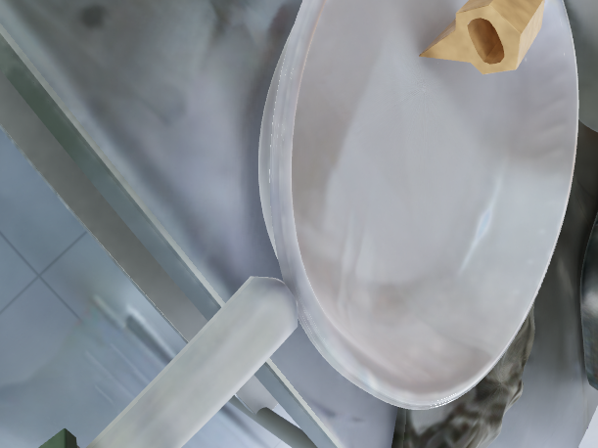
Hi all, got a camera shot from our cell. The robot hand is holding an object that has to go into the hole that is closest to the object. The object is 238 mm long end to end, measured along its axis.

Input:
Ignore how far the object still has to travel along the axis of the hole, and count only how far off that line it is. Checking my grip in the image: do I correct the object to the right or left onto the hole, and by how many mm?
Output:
Left, 3.4 mm
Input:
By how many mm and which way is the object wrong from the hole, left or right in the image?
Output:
3.4 mm right
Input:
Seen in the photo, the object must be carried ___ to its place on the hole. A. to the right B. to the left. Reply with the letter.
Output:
B
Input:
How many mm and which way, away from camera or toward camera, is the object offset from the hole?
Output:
2.3 mm toward the camera.
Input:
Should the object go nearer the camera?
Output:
No
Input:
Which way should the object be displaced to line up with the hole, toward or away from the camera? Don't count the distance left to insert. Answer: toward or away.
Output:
away
